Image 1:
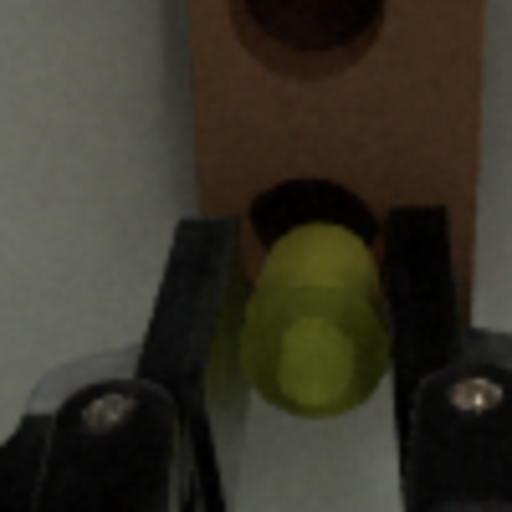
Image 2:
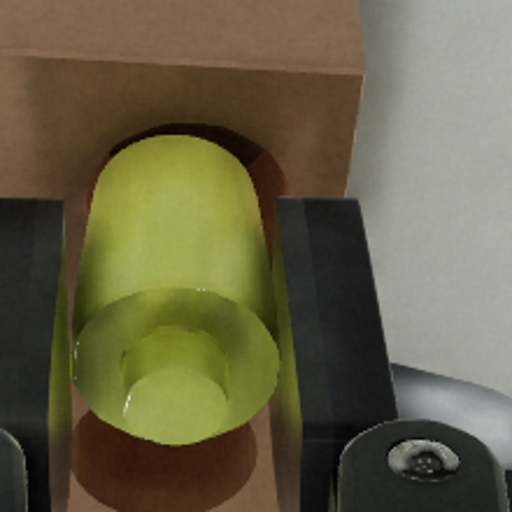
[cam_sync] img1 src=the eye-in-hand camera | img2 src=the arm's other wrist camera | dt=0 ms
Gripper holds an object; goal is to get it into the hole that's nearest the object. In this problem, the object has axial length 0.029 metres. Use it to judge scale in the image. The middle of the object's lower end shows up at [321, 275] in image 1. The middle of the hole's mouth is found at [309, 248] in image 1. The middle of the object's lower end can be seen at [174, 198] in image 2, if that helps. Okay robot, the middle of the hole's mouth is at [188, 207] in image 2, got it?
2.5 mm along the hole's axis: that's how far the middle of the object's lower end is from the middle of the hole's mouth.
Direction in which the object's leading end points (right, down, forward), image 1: [-0.01, -0.44, 0.90]
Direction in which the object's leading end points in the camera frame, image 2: [-0.02, -0.62, 0.79]
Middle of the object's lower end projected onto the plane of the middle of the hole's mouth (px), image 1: [321, 268]
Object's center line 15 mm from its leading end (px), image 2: [174, 301]
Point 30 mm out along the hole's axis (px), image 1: [297, 340]

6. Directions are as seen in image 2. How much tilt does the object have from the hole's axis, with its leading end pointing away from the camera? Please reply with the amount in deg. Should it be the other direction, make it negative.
+1
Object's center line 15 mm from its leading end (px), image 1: [317, 322]
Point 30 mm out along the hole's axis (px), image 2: [193, 426]
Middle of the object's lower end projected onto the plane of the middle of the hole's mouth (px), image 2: [173, 182]

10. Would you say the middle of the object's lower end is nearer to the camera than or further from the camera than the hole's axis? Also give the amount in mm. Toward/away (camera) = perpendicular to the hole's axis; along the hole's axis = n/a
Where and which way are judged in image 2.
3.1 mm nearer

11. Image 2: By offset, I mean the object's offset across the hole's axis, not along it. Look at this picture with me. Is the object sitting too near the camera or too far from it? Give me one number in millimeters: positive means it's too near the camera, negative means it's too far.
+3.1 mm

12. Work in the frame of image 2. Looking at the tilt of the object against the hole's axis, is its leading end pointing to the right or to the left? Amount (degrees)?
0 degrees

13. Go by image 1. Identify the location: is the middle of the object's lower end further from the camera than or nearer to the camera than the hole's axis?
Further
